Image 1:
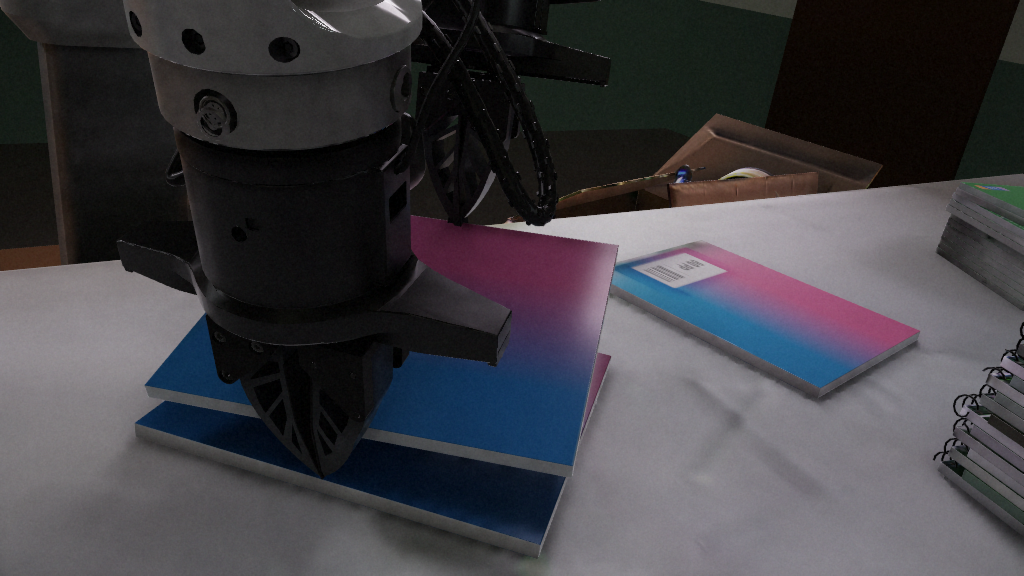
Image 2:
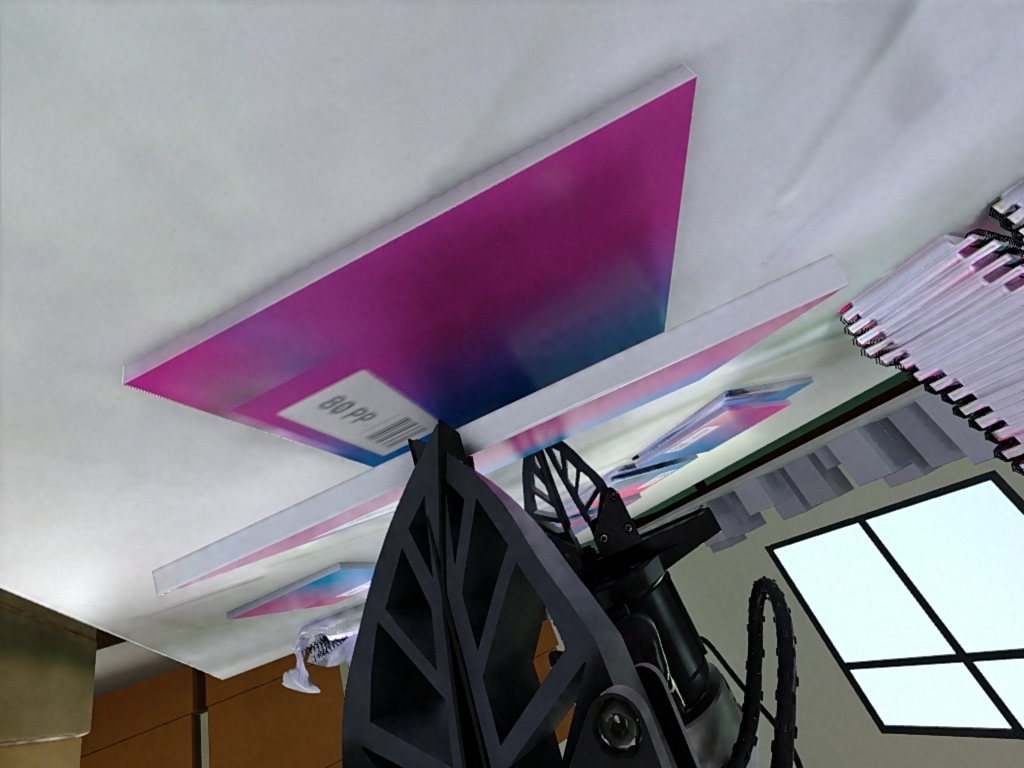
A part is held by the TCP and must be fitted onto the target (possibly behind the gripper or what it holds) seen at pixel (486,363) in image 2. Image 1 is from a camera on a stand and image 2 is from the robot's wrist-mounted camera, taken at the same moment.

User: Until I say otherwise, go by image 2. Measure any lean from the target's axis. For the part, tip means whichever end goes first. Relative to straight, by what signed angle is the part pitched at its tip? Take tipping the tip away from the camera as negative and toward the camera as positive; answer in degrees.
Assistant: +15°

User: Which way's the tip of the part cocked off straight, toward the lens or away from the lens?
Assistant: Toward

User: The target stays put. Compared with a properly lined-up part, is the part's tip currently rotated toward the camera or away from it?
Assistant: The tip is rotated 15° toward the camera.
